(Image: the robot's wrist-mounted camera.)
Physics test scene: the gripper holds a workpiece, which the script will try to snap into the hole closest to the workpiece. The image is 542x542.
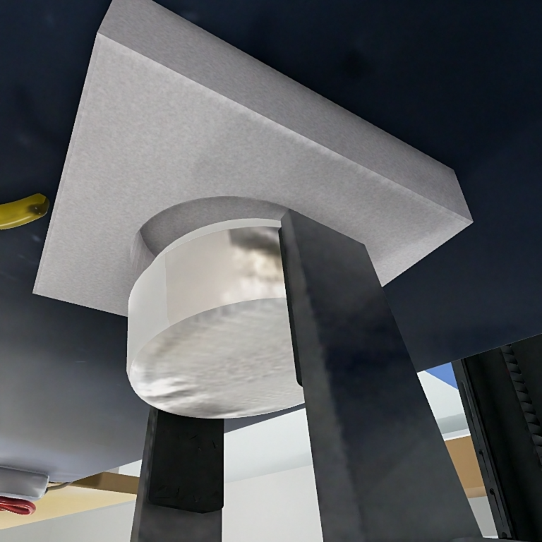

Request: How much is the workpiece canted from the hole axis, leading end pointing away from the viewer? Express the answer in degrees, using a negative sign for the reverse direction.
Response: 4
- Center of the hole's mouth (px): (235,269)
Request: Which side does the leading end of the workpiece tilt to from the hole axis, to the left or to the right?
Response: Left
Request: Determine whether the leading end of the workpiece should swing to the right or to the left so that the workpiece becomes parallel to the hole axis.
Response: Right
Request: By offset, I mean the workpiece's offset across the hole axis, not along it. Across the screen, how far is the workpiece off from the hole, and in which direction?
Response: 2.5 mm to the right
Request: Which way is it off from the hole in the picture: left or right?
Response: Right
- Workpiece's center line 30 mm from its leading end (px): (255,369)
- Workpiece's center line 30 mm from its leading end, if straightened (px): (237,373)
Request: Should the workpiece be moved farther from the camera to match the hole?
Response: Yes
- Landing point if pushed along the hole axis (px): (242,260)
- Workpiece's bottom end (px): (241,287)
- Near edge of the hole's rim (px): (237,196)
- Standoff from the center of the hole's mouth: 11.3 mm
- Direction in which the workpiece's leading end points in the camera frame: [-0.17, -0.76, 0.62]
